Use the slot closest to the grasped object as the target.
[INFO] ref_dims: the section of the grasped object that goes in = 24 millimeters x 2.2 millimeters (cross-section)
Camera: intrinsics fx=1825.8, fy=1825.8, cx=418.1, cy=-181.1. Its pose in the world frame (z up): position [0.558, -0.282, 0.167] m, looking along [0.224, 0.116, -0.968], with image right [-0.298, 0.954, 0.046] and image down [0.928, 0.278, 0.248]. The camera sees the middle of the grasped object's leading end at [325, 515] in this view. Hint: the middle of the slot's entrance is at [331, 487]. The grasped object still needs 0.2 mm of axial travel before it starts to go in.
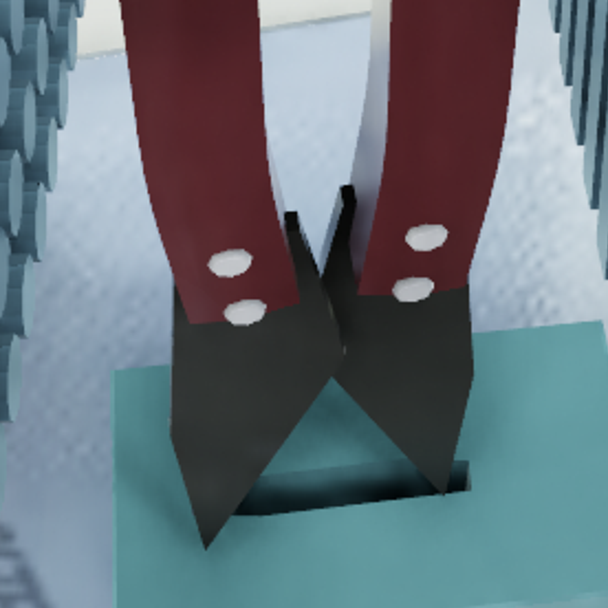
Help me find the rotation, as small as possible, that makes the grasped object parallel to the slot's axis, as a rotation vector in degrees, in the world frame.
[0, 1, 0]
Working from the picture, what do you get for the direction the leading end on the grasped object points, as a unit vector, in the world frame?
[0.83, 0.25, -0.50]
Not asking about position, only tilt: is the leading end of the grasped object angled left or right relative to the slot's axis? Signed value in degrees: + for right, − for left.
-0.3
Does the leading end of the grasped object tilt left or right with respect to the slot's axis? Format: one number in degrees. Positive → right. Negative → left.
-0.3
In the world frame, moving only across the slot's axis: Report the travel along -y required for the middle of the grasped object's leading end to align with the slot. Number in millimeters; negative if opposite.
0
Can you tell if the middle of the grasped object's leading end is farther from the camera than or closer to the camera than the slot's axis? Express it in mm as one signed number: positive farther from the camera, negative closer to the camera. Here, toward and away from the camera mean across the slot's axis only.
-3
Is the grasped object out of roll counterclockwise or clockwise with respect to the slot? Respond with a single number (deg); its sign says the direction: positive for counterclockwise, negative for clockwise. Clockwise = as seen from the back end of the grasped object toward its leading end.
+7.3
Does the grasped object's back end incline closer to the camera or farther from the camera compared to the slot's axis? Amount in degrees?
0.5 degrees farther
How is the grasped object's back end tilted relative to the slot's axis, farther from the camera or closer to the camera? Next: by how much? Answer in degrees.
0.5 degrees farther
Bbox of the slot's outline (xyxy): [191, 459, 471, 515]
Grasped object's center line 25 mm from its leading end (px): [322, 378]
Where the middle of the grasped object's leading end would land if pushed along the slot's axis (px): [325, 516]
